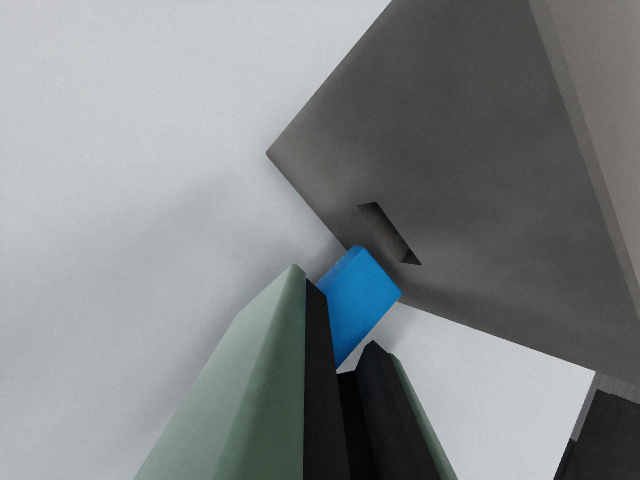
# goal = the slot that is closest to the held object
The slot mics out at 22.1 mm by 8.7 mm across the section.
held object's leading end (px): [378, 268]
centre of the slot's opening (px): [388, 235]
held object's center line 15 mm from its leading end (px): [346, 304]
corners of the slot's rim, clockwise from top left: [355, 205], [376, 201], [422, 265], [398, 262]
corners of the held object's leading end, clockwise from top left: [353, 243], [364, 246], [404, 293], [390, 286]
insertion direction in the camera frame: [0.65, -0.70, 0.29]
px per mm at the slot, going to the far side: 1.8
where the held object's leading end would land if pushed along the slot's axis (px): [385, 260]

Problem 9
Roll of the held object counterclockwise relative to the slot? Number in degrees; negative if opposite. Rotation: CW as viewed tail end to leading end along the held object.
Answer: 2

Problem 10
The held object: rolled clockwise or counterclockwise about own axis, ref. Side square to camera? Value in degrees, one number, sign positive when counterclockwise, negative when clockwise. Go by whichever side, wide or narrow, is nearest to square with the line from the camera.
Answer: -31

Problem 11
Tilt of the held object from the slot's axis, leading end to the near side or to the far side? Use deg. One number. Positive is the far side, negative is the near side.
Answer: -7

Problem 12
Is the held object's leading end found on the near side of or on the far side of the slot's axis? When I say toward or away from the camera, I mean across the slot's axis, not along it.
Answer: far side

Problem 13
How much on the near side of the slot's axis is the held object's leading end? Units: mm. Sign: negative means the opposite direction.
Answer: -15

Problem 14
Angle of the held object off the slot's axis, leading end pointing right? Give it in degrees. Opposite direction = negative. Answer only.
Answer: 4

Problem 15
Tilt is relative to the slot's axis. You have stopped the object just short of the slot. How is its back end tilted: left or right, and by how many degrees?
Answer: Left, 4°
